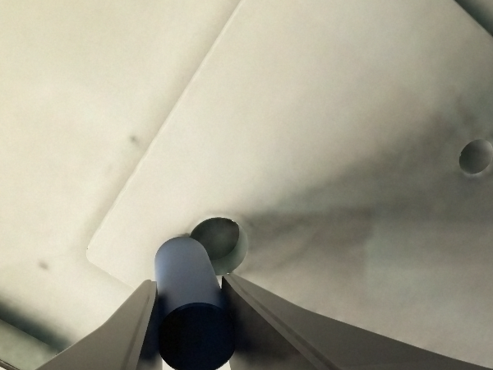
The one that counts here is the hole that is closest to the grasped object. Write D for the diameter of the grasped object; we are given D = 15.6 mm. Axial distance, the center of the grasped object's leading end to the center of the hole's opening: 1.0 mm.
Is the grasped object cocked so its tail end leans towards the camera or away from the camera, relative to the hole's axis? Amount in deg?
1.0° towards

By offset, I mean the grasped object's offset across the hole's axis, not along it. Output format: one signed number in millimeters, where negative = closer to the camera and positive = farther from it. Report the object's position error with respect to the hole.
1.0
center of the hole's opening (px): x=217, y=247
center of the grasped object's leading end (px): x=181, y=262
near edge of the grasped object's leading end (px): x=173, y=237
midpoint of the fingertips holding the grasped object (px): x=185, y=291
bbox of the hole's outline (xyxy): [187, 217, 247, 275]
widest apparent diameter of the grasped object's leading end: 54 px
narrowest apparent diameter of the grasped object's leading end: 51 px
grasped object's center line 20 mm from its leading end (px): x=186, y=287
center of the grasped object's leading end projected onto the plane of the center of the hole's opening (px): x=181, y=261
